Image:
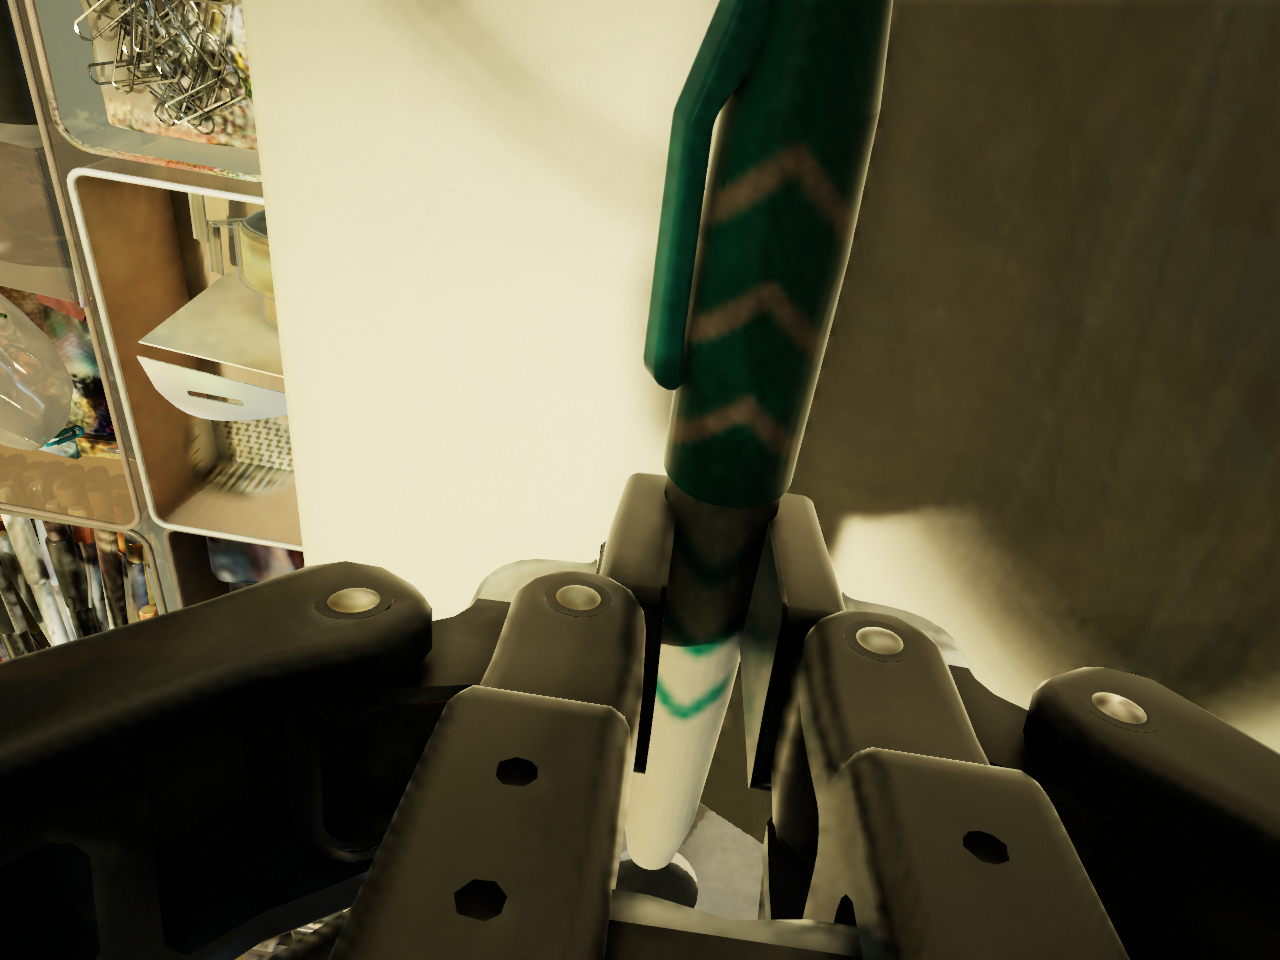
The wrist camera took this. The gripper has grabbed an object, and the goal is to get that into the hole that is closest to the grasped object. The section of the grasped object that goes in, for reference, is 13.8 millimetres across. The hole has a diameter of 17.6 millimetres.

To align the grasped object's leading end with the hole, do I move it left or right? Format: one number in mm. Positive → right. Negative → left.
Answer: -2.0

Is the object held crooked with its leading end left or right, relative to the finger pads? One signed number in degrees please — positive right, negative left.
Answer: -1

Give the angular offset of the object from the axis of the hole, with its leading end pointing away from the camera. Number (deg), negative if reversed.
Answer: 5

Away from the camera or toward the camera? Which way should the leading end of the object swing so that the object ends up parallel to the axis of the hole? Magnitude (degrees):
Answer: toward, 5°

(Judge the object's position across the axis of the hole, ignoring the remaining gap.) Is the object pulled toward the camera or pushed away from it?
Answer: pushed

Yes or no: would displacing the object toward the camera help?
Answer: Yes

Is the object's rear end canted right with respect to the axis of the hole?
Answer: yes

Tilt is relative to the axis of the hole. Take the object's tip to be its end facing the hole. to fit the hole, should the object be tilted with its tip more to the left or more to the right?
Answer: right
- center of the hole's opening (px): [647, 890]
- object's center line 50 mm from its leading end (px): [689, 656]
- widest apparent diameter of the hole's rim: 102 px
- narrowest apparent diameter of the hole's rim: 93 px
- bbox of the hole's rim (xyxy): [596, 845, 698, 940]
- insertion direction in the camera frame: [0.12, 0.83, 0.55]
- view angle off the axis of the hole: 32°
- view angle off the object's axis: 32°
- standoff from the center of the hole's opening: 2.3 mm
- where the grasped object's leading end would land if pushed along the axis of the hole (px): [652, 856]
